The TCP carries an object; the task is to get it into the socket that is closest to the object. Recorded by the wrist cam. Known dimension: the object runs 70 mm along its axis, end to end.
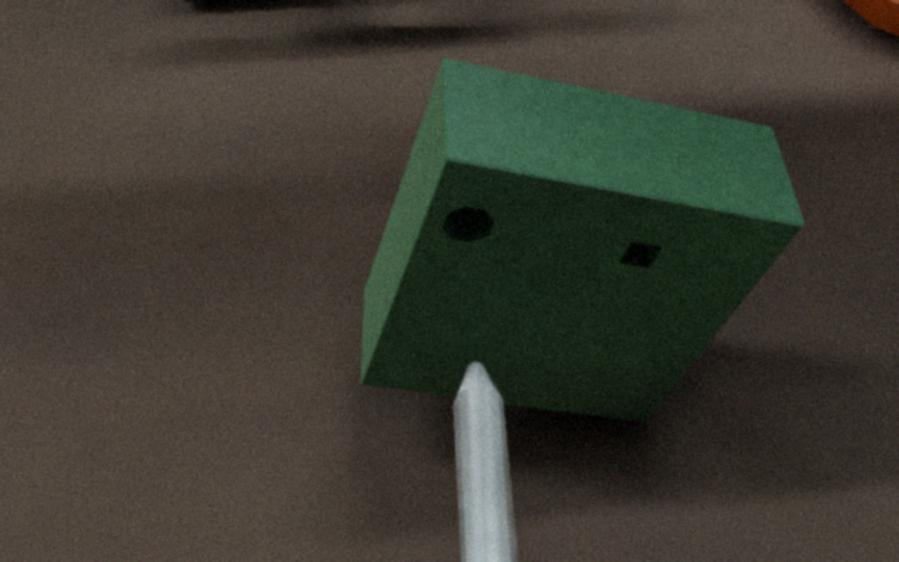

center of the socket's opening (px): (468, 224)
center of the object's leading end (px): (475, 365)
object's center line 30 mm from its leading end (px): (487, 539)
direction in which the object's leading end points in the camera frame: [-0.04, -0.72, 0.69]
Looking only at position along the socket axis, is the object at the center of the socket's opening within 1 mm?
no
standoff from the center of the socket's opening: 32.2 mm
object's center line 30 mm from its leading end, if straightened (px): (484, 547)
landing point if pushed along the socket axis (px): (467, 214)
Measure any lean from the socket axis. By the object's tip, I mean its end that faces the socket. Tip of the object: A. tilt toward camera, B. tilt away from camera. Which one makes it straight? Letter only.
A
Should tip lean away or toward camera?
toward
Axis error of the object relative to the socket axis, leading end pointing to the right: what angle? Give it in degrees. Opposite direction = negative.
-1
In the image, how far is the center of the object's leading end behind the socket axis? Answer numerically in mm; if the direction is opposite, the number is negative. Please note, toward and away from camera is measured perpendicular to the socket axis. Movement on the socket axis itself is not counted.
-2.8
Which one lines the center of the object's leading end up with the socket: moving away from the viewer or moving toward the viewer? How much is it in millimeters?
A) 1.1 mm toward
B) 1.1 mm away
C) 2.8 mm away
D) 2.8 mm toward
C
